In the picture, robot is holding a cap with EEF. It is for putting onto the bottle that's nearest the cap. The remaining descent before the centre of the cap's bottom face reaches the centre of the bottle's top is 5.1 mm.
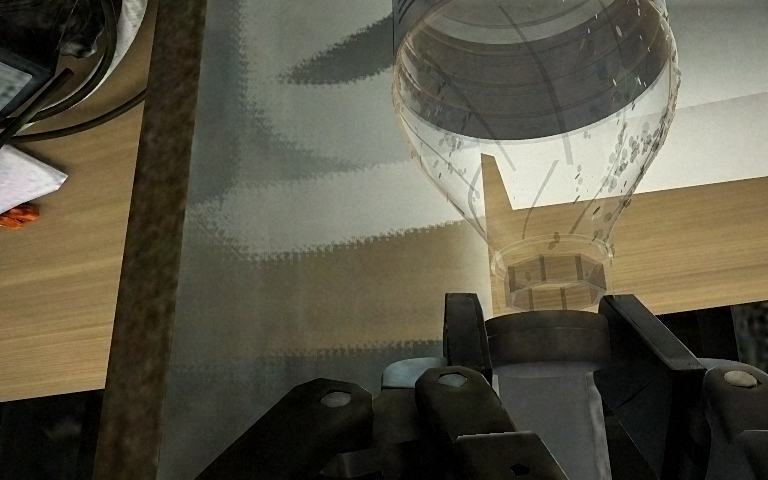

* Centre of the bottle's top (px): (555, 298)
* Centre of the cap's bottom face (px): (542, 323)
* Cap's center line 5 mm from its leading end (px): (544, 347)
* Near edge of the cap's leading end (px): (539, 310)
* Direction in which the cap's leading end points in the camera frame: [-0.02, -0.95, 0.31]
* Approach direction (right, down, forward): [-0.01, -0.90, 0.43]
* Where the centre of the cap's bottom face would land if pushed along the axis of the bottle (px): (539, 300)
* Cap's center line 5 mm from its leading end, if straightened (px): (544, 346)
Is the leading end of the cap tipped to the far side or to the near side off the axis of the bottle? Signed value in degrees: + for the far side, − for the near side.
-7
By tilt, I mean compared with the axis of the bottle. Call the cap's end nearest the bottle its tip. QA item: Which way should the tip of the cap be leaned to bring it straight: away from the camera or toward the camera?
The tip should be leaned 7° away from the camera.
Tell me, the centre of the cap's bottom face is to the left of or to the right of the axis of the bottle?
Left
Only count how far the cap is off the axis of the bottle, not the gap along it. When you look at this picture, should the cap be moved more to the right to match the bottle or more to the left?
right
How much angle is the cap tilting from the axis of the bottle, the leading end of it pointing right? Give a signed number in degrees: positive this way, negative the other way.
+1
